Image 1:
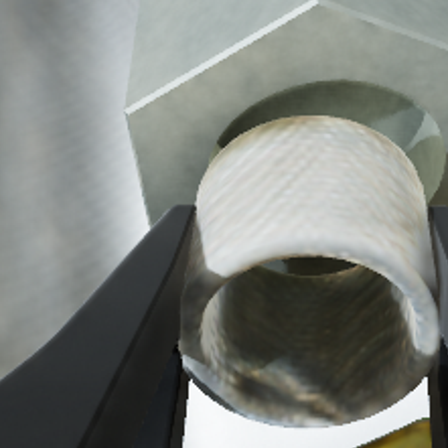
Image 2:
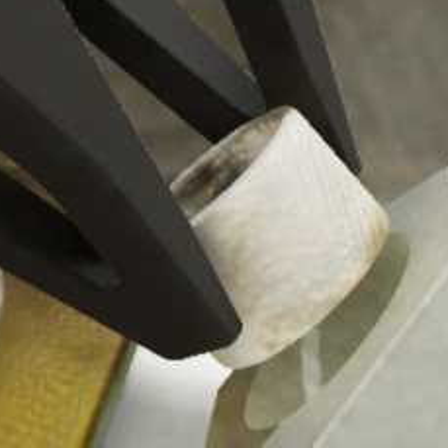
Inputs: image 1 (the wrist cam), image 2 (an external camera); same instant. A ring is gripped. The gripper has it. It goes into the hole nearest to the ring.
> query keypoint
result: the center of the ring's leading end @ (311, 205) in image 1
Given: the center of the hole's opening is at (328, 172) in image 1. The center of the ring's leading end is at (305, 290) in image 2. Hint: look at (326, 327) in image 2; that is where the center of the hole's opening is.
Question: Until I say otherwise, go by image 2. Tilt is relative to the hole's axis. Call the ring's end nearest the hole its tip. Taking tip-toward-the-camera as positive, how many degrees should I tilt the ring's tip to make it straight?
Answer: 2 degrees
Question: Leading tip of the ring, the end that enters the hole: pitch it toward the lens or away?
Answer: Toward the lens
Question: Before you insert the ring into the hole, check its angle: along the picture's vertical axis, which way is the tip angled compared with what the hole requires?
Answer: Down
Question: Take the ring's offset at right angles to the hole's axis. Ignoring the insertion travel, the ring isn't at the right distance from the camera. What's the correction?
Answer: Bring it closer to the camera.
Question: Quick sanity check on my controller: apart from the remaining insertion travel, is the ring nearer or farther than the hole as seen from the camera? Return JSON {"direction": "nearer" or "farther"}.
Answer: {"direction": "farther"}
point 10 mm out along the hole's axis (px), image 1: (336, 233)
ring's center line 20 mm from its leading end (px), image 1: (309, 339)
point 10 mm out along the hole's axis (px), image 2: (270, 280)
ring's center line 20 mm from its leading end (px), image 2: (207, 180)
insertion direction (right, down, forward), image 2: [0.72, 0.66, 0.21]
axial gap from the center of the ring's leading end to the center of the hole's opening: 5.0 mm
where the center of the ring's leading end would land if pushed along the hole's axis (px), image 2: (333, 313)
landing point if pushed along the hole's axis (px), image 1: (308, 175)
